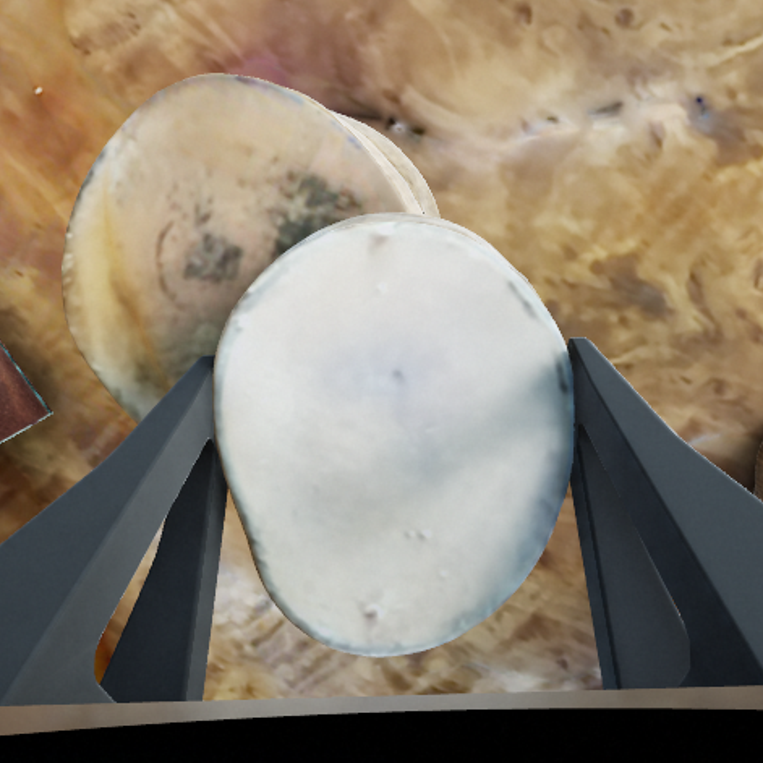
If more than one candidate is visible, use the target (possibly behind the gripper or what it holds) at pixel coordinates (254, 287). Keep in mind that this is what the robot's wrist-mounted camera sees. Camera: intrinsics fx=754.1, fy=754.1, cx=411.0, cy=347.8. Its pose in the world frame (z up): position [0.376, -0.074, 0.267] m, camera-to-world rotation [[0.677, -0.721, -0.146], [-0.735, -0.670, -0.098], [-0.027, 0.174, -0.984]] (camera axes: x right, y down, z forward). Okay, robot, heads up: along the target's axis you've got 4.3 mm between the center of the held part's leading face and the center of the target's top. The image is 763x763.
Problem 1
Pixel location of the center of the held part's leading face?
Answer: [386, 410]
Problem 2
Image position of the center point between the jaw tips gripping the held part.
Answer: [393, 370]
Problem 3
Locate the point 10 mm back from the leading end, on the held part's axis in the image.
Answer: [384, 421]
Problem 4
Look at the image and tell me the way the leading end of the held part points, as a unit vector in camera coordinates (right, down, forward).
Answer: [0.01, -0.12, 0.99]
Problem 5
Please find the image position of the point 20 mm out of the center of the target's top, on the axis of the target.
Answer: [227, 298]
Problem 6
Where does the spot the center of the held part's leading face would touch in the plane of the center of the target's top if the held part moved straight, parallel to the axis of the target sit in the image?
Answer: [387, 404]
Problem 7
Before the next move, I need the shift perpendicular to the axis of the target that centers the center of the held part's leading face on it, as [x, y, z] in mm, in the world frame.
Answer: [-0.4, 35.1, 0.0]
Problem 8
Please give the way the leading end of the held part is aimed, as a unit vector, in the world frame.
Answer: [-0.05, -0.02, -1.00]
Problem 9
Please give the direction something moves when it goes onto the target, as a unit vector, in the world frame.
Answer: [0.00, 0.00, -1.00]
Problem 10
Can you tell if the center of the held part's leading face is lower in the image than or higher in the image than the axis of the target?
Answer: lower
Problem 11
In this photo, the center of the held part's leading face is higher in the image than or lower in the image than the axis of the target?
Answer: lower
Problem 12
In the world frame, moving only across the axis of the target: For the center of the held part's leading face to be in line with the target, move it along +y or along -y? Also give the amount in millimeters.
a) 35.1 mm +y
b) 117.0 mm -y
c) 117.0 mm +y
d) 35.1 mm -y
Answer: a
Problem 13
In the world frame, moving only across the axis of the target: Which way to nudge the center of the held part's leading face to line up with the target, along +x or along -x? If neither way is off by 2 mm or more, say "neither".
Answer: neither
